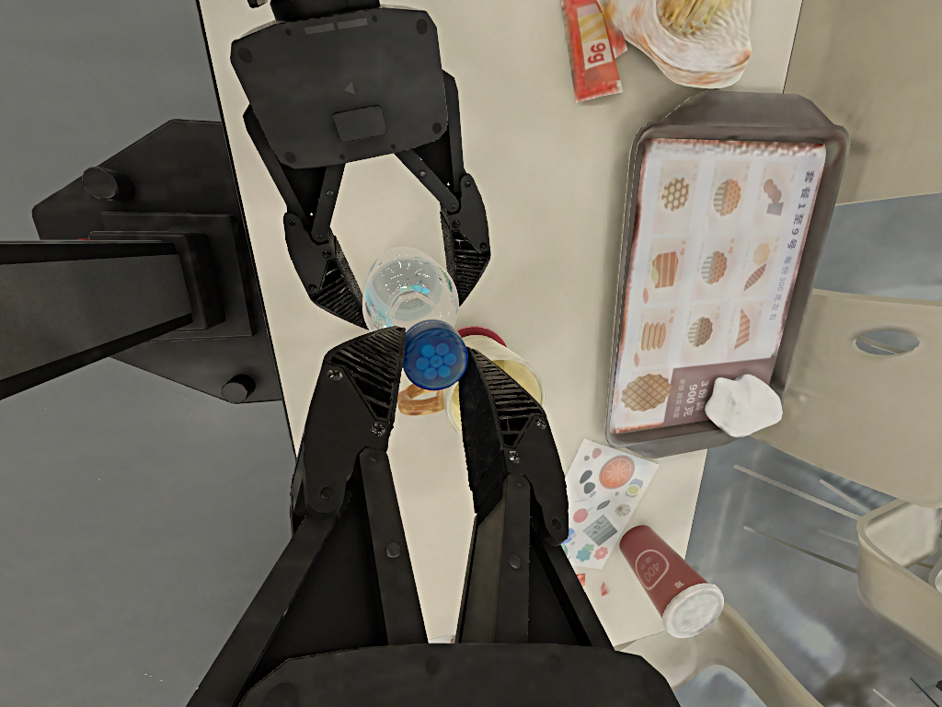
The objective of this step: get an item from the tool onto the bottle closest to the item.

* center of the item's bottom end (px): [431, 349]
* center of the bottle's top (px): [415, 319]
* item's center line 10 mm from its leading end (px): [434, 356]
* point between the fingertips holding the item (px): [433, 342]
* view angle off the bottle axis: 12°
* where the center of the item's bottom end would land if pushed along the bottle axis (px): [428, 339]
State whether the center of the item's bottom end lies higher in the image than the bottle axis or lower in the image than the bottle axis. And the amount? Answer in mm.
11.5 mm lower
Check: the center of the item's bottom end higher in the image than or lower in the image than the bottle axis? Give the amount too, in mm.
11.5 mm lower
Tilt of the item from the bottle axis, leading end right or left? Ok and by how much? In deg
2° left
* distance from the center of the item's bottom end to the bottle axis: 13.2 mm
